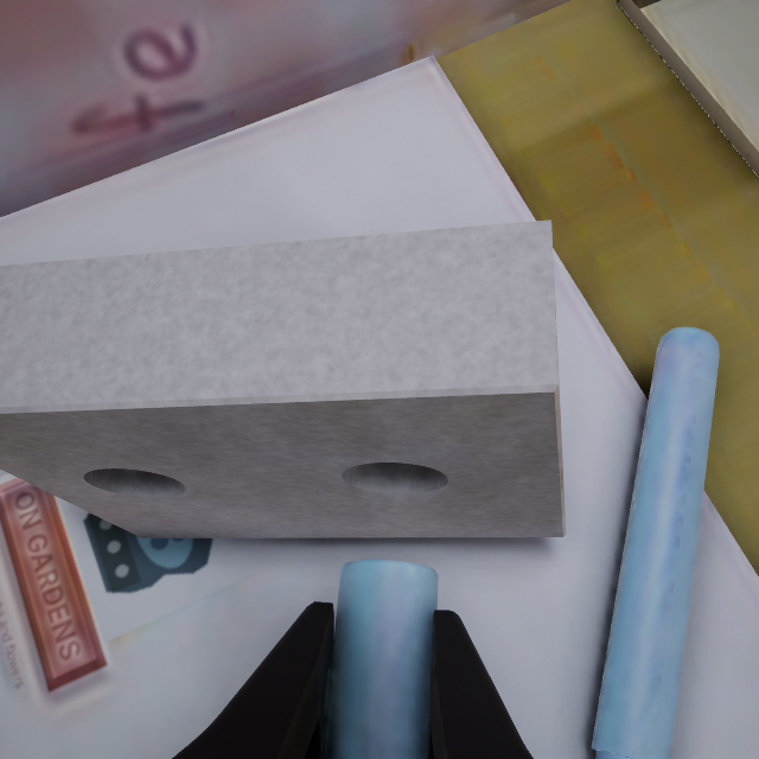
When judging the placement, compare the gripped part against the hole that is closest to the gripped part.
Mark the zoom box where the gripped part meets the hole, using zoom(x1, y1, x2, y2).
zoom(210, 369, 600, 759)
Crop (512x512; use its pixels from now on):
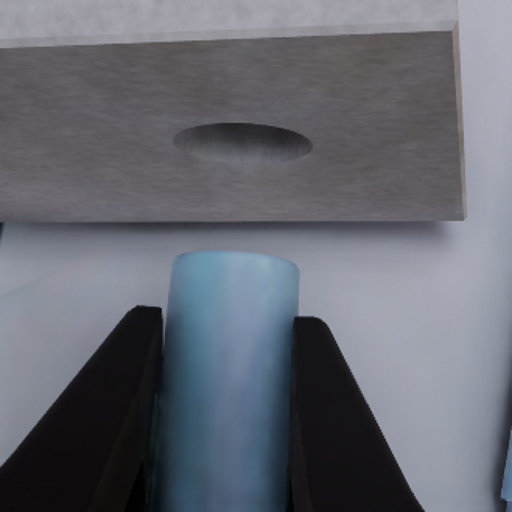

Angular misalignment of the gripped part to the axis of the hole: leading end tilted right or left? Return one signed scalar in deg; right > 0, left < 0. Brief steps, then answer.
Leading end at (235, 262)
20 mm back along its center line: (223, 465)
If it were straight, that would be at (227, 465)
The difference has a component of 3.5 px left
At about 10.04 px/mm, that's 3.5 / 10.04 = 0.3 mm
Its rear end leans asin(0.3 / 20) = 1° that way, so its leading end points right
Answer: 1

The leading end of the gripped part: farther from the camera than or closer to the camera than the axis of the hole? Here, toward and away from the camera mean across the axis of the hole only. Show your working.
Leading end at (235, 262), hole at (242, 144)
Gap along the axis ≈ 11.3 mm
Pushed straight in, it lands at (239, 160)
Its miss has a component of 15.7 px farther from the camera
Scale that way ≈ 2.61 px/mm
Offset = 15.7 / 2.61 = 6.0 mm
Answer: farther

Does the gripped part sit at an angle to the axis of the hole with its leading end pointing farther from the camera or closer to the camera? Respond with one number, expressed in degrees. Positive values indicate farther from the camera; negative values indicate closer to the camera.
0

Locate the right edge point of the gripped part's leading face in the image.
(300, 267)

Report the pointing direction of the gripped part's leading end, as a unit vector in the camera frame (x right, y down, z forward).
[0.06, -0.92, 0.39]

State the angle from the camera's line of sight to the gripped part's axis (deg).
80
